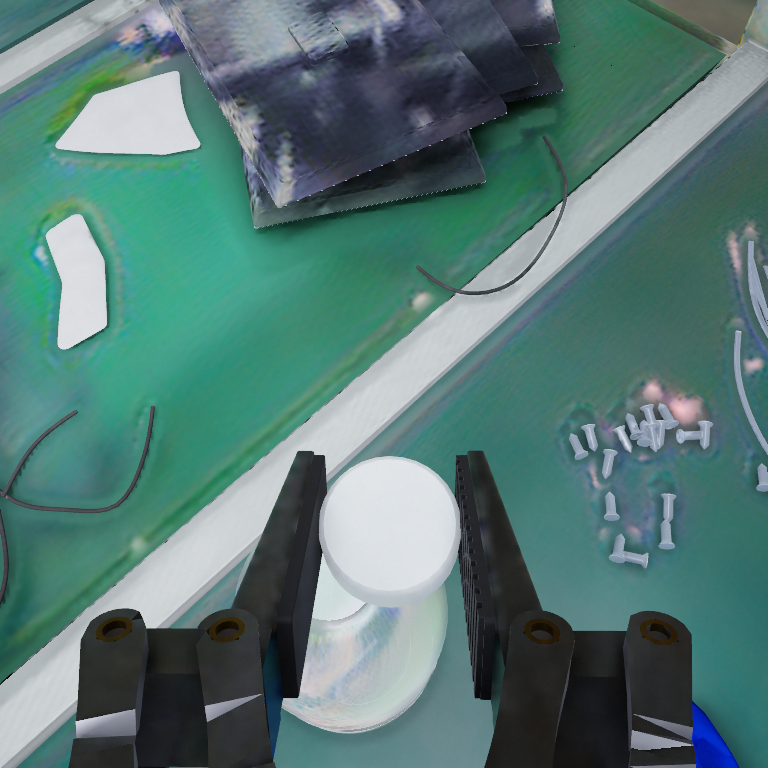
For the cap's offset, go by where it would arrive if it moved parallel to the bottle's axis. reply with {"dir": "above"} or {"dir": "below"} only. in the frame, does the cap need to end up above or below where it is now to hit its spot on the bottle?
{"dir": "above"}
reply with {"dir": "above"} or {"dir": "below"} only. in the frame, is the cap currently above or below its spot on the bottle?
{"dir": "below"}
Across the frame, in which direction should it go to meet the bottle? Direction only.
left
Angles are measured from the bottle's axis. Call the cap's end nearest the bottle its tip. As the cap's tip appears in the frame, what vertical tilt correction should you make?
Tip tilted down
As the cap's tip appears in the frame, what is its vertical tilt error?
Tip tilted up
